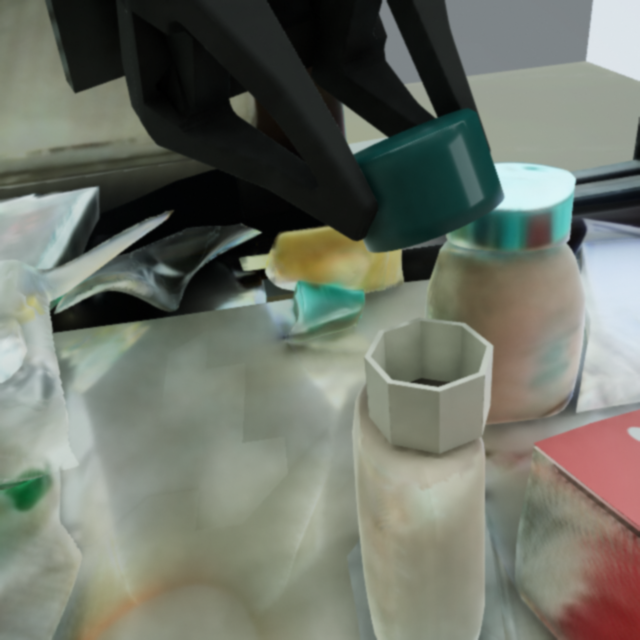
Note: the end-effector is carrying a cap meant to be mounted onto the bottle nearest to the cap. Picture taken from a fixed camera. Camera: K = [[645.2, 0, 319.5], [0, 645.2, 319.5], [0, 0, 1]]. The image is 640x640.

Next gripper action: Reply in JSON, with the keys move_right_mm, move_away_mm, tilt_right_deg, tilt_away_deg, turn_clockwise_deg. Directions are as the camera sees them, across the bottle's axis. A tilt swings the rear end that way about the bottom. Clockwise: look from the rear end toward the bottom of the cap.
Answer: {"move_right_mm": -1.3, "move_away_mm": -23.9, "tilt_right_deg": 20, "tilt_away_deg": -12, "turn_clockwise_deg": 0}
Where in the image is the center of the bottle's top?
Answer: (428, 351)
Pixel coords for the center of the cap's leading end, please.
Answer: (433, 221)
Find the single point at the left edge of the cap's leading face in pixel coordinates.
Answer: (366, 246)
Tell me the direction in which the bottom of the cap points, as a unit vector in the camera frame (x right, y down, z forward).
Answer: [0.39, 0.88, 0.27]
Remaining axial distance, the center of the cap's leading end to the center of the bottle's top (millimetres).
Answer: 22.3 mm
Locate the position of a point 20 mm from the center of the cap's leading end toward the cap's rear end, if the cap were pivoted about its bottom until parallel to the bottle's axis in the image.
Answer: (433, 141)
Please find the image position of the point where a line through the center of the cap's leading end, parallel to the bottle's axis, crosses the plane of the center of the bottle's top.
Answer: (433, 299)
